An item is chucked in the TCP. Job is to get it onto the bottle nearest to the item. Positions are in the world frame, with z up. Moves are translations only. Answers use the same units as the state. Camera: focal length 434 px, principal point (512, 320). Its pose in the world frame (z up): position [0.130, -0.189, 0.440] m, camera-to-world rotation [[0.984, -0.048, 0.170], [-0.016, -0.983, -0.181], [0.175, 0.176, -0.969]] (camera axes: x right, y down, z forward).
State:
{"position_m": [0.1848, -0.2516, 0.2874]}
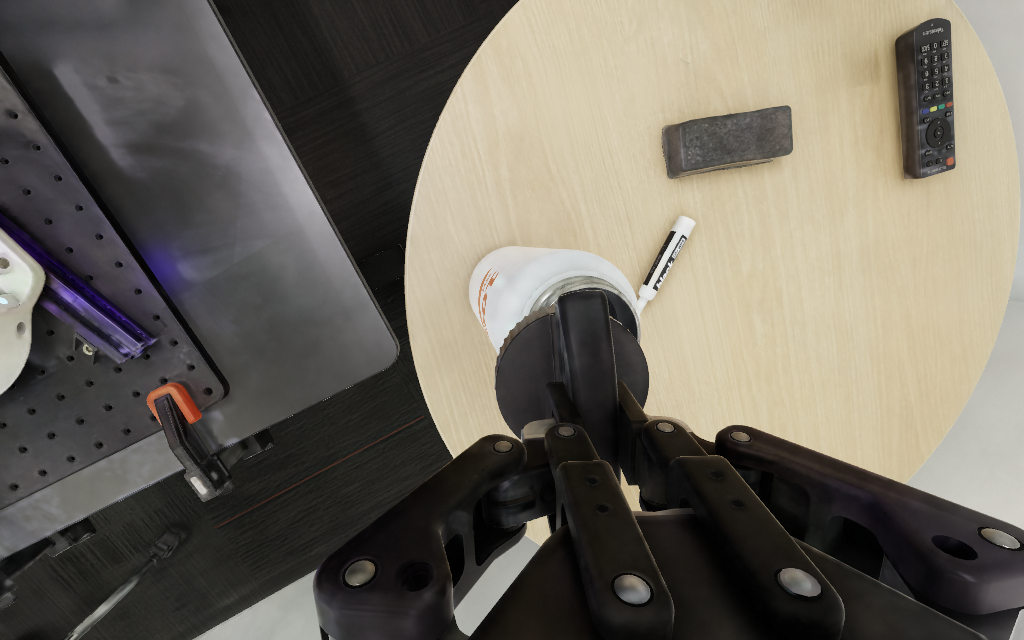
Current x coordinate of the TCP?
0.1848

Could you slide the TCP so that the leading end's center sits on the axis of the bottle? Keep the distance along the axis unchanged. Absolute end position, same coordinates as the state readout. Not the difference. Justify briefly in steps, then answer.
Now at [0.1848, -0.2516, 0.2874]
Move by [0.0181, 0.0114, 0.0000]
x: 0.1848 + 0.0181 = 0.2029
y: -0.2516 + 0.0114 = -0.2402
z: 0.2874 + 0.0000 = 0.2874
=> [0.2029, -0.2402, 0.2874]
